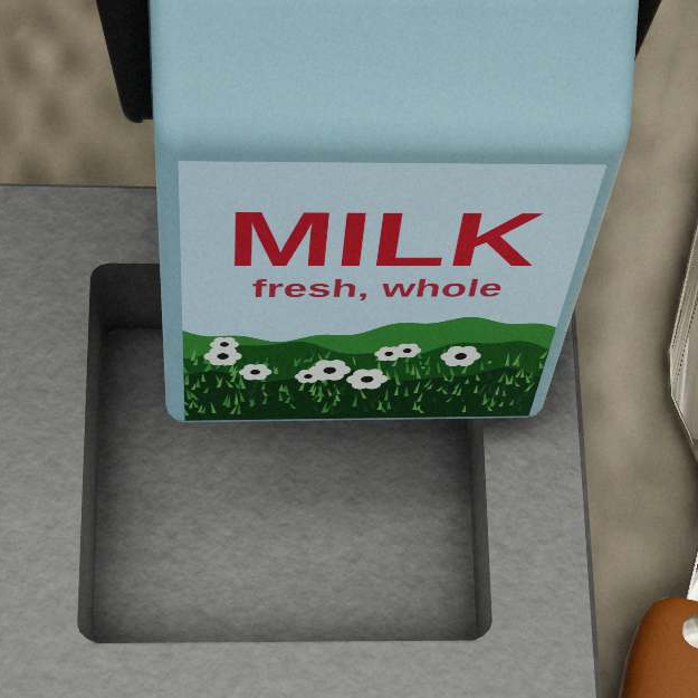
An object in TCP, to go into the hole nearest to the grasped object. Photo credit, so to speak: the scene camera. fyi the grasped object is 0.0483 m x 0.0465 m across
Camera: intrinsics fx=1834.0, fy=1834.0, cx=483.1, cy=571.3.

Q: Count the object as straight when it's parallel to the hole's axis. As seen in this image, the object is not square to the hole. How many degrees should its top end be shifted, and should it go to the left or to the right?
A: 2 degrees, to the left

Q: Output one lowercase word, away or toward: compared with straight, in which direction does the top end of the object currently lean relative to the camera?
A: away

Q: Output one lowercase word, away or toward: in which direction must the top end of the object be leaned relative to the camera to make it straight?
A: toward

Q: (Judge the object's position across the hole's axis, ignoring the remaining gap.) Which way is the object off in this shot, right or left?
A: It's off to the right.

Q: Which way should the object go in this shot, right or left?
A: It should go left.

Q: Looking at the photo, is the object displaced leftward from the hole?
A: No

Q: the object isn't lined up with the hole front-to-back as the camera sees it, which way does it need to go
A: forward, toward the camera

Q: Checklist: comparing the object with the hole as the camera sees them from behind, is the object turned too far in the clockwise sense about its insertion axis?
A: No

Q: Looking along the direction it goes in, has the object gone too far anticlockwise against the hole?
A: Yes

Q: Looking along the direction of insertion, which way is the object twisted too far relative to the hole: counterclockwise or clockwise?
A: counterclockwise
